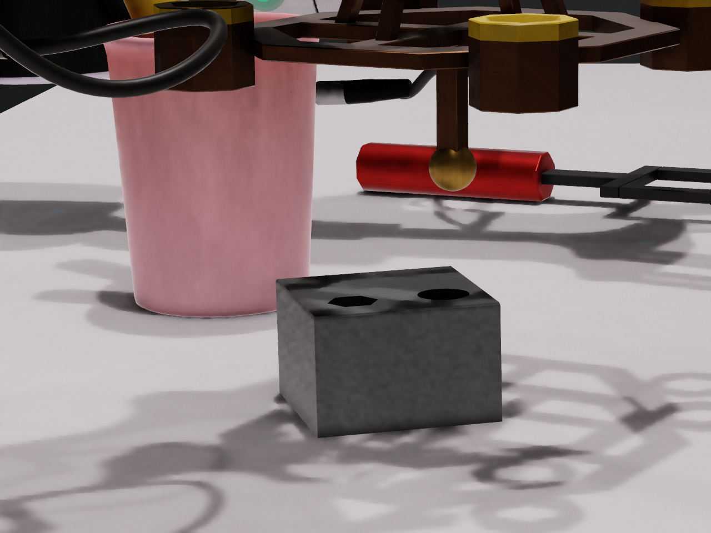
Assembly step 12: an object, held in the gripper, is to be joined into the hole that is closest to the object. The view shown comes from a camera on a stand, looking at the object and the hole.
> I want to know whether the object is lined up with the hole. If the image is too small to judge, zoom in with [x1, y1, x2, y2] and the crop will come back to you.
[260, 0, 630, 370]
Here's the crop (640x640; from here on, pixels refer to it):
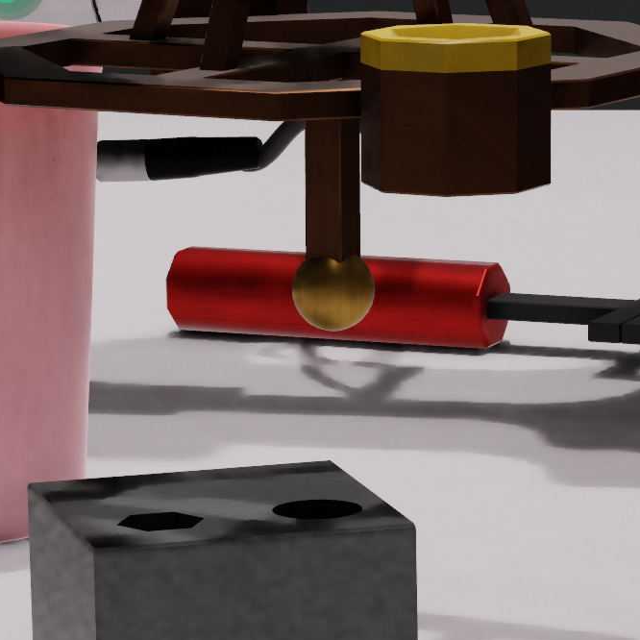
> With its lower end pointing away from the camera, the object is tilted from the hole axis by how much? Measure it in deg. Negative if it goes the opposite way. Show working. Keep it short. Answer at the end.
Lower end at (333, 330)
30 mm back along its center line: (332, 124)
If it were straight, that would be at (329, 124)
The difference has a component of 0.6 px farther from the camera
At about 0.95 px/mm, that's 0.6 / 0.95 = 0.6 mm
Its rear end leans asin(0.6 / 30) = 1° that way, so its lower end points closer to the camera
Final answer: -1
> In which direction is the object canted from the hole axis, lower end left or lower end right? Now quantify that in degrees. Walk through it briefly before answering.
Lower end at (333, 330)
30 mm back along its center line: (332, 124)
If it were straight, that would be at (329, 124)
The difference has a component of 2.8 px right
At about 6.97 px/mm, that's 2.8 / 6.97 = 0.4 mm
Its rear end leans asin(0.4 / 30) = 1° that way, so its lower end points left
Final answer: Left, 1°
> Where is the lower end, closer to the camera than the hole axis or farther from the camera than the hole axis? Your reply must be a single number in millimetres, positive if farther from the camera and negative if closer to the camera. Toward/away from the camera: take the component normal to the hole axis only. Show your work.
Lower end at (333, 330), hole at (317, 509)
Gap along the axis ≈ 26.9 mm
Pushed straight in, it lands at (337, 511)
Its miss has a component of 2.9 px closer to the camera
Scale that way ≈ 1.49 px/mm
Offset = 2.9 / 1.49 = 1.9 mm
Final answer: -1.9
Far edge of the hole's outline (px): (317, 499)
